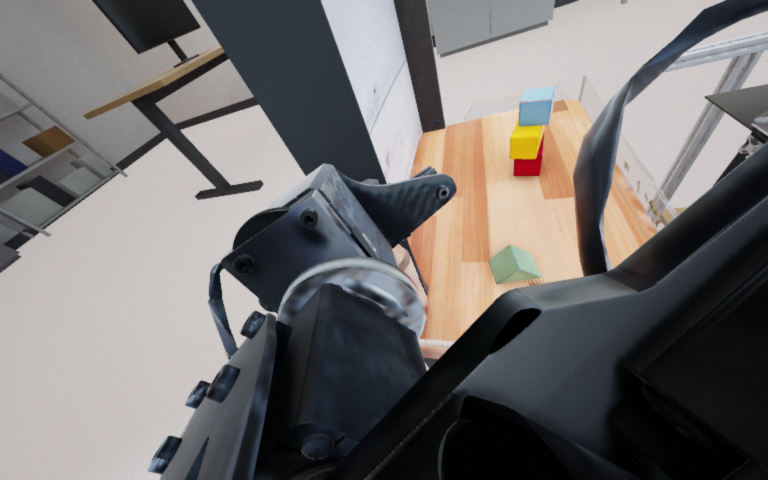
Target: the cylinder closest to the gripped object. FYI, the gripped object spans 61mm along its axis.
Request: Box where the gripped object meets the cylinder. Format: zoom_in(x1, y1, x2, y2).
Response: zoom_in(350, 210, 450, 310)
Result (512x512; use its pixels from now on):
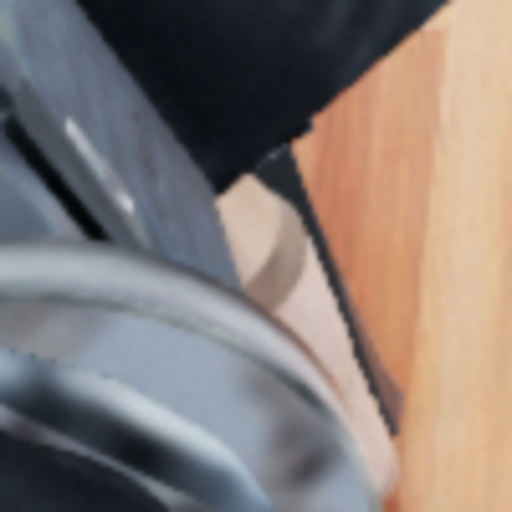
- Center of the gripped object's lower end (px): (206, 248)
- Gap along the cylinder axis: 3.4 mm
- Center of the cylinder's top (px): (213, 260)
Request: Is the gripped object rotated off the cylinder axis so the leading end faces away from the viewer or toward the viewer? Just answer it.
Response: Toward
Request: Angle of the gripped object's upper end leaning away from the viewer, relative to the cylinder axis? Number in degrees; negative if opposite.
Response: 10
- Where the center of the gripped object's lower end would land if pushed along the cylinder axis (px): (213, 261)
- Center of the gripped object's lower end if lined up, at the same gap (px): (206, 247)
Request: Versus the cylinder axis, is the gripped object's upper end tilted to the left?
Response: Yes
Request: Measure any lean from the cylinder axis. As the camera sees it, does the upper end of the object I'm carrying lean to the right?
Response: No
